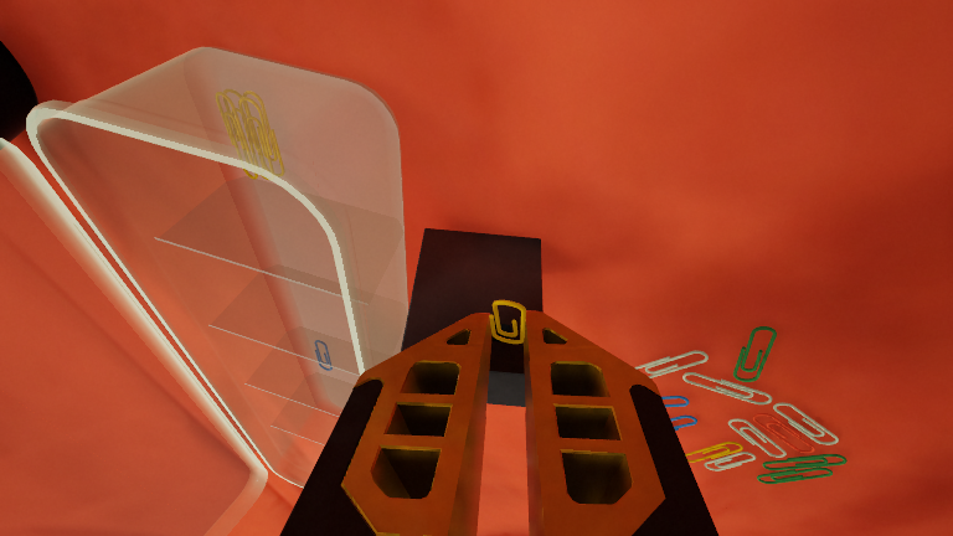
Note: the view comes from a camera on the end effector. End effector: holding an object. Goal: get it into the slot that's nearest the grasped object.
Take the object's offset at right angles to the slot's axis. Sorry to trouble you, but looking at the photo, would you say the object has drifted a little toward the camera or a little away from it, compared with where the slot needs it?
toward
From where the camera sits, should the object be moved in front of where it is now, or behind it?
behind
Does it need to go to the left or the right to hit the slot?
left
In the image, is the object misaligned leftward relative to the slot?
No
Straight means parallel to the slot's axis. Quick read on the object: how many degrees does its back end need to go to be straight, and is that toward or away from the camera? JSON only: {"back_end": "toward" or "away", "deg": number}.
{"back_end": "away", "deg": 19}
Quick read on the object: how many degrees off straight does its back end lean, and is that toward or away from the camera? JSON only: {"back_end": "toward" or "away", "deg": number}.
{"back_end": "toward", "deg": 19}
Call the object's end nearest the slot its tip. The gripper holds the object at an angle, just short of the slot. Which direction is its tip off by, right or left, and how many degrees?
Right, 5 degrees
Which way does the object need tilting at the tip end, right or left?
Left
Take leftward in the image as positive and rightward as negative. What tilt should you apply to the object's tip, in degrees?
5°
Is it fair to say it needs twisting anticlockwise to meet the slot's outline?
Yes
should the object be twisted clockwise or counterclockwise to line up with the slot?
counterclockwise
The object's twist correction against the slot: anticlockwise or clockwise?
The twist correction is anticlockwise.
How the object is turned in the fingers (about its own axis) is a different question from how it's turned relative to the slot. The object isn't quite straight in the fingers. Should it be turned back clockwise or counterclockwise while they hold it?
It should be turned back counterclockwise, 10 degrees.
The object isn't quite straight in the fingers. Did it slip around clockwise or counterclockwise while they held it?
It slipped around clockwise, 10 degrees.
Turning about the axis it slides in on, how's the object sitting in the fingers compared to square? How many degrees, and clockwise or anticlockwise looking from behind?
10 degrees clockwise
